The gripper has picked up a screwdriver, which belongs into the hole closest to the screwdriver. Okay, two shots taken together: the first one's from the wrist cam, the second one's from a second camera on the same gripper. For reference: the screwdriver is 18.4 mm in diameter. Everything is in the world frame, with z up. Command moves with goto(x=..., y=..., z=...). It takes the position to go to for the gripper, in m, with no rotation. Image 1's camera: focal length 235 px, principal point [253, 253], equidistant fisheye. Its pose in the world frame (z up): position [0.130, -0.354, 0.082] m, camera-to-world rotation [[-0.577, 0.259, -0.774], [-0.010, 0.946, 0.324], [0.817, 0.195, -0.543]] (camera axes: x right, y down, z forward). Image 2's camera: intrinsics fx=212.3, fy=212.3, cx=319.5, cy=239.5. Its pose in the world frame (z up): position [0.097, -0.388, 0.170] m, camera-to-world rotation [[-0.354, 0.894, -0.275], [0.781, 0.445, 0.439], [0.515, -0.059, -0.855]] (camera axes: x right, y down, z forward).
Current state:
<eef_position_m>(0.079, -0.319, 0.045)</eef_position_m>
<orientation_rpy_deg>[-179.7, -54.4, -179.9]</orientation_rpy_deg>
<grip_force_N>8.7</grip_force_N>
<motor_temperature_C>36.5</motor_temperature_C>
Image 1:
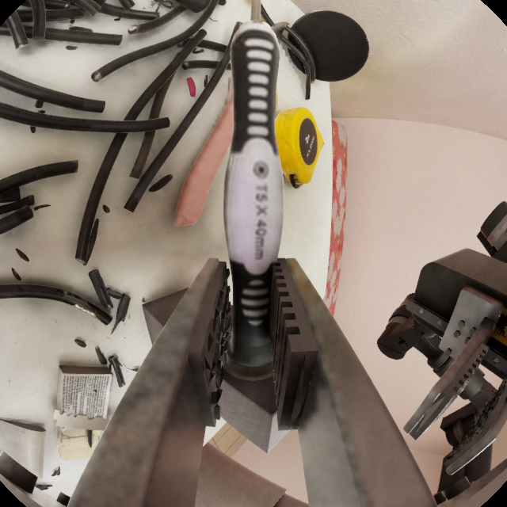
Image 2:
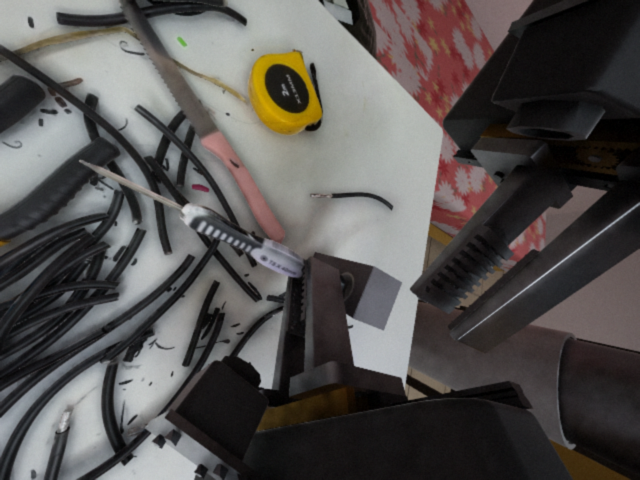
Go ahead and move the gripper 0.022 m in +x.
goto(x=0.101, y=-0.319, z=0.045)
